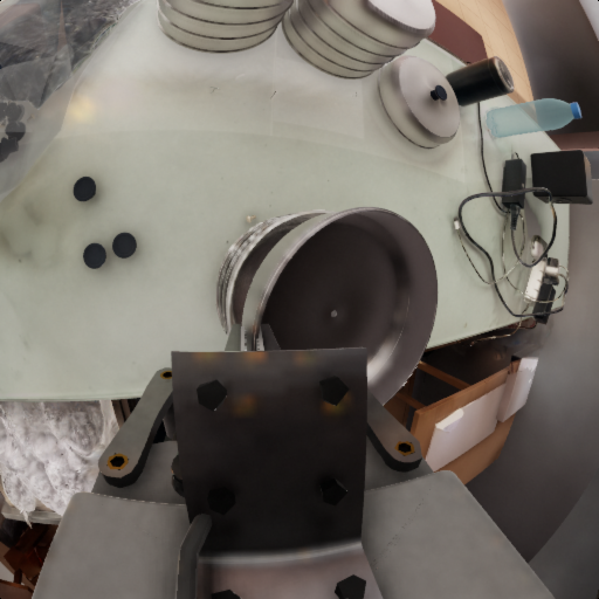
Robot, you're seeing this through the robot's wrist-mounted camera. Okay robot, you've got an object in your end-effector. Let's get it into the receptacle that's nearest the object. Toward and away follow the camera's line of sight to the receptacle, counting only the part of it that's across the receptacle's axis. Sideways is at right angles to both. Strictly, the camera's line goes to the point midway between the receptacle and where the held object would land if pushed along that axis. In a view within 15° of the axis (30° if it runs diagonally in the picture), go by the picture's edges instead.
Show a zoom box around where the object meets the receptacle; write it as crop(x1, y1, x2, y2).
crop(160, 160, 440, 440)
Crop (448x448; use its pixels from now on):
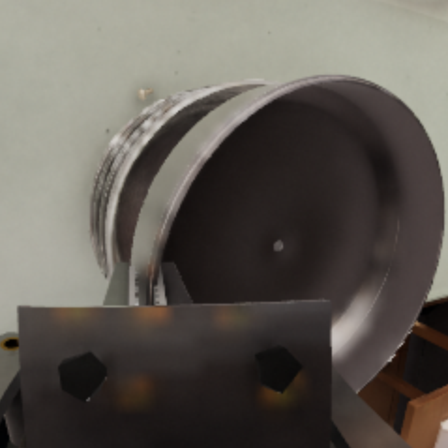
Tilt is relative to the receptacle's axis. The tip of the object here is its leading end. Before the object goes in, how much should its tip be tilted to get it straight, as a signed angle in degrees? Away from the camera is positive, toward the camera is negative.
+7°
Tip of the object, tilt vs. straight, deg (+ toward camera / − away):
7°
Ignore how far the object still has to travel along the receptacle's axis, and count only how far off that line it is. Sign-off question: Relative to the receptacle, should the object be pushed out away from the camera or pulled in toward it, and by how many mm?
Out away from the camera, 2.0 mm
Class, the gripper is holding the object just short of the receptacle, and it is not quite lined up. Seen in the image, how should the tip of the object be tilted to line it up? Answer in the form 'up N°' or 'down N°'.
down 2°
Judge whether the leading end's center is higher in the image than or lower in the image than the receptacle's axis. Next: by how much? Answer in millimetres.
0.9 mm lower
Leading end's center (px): [276, 244]
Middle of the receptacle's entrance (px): [262, 236]
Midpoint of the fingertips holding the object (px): [145, 295]
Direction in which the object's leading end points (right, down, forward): [-0.49, -0.26, 0.84]
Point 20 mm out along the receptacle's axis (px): [282, 245]
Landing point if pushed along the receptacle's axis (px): [258, 236]
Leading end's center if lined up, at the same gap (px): [280, 244]
